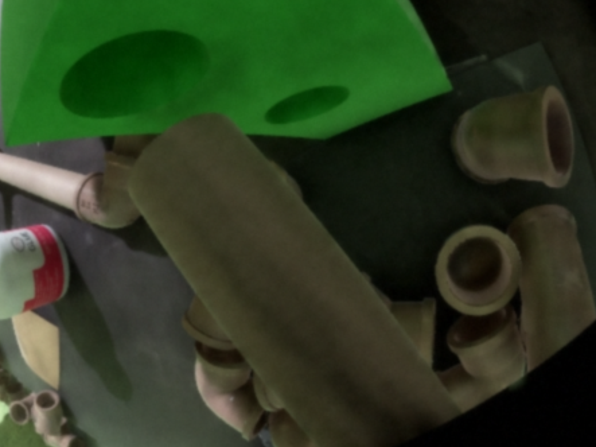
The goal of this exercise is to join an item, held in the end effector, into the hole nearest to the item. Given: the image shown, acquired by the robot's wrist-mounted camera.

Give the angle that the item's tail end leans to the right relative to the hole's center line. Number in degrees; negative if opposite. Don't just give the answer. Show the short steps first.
Leading end at [183, 161]
50 mm back along its center line: [338, 361]
If it were straight, that would be at [258, 384]
The difference has a component of 72.2 px to the right
At about 4.94 px/mm, that's 72.2 / 4.94 = 14.6 mm
Its tail end leans asin(14.6 / 50) = 17° that way, so its leading end points to the left
=> +17

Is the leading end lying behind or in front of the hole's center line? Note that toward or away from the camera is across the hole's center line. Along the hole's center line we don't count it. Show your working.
Leading end at [183, 161], hole at [136, 80]
Gap along the axis ≈ 15.7 mm
Pushed straight in, it lands at [165, 96]
Its miss has a component of 24.0 px away from the viewer
Scale that way ≈ 2.27 px/mm
Offset = 24.0 / 2.27 = 10.6 mm
=> Behind

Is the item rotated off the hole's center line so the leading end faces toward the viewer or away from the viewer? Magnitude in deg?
Away, 17°
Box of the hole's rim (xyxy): [59, 30, 210, 118]
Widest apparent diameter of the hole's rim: 157 px
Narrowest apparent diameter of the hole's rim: 78 px
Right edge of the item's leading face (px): [234, 131]
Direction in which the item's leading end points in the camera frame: [-0.61, -0.78, 0.11]
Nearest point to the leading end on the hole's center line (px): [154, 153]
